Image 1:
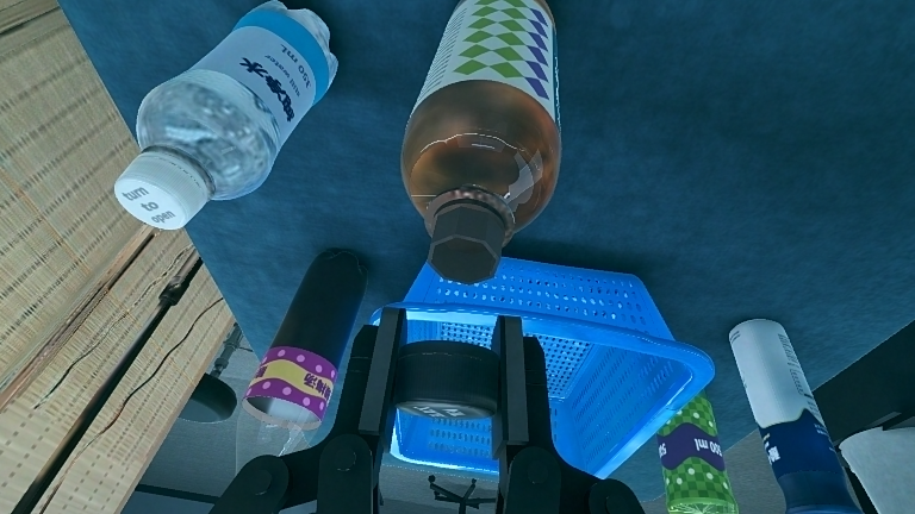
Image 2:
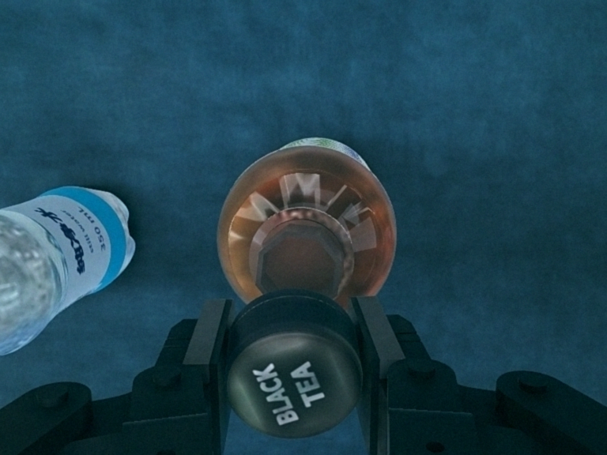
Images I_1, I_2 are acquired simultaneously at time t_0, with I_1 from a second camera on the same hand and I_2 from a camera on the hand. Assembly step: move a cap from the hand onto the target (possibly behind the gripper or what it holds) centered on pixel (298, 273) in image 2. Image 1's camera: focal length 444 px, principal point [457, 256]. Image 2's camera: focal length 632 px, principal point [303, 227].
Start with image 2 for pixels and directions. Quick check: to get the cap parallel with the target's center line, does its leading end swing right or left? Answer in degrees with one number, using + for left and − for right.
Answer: -7

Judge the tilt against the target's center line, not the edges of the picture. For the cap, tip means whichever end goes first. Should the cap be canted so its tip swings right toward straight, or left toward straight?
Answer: Right

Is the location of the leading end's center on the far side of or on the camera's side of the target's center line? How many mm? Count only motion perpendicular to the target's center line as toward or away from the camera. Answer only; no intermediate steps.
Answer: Far side, 9.2 mm

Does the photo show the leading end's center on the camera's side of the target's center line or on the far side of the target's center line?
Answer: Far side

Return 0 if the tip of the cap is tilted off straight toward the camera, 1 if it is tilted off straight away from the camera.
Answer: 0

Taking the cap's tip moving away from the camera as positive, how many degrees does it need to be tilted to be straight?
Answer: 13°
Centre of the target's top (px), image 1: [462, 261]
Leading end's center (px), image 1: [448, 355]
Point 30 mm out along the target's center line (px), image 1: [449, 339]
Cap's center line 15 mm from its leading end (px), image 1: [444, 407]
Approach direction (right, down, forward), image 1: [0.13, -0.73, 0.67]
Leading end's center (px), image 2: [292, 344]
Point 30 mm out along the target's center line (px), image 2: [290, 305]
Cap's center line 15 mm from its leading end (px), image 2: [293, 384]
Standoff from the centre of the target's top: 29.6 mm
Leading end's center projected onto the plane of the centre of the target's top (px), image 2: [299, 306]
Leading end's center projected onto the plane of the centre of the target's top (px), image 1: [461, 279]

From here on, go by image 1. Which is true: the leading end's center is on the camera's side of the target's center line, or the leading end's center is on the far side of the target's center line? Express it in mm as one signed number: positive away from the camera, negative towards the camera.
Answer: 9.4

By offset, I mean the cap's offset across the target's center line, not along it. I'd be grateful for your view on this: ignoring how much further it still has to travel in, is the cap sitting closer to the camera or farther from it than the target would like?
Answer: farther
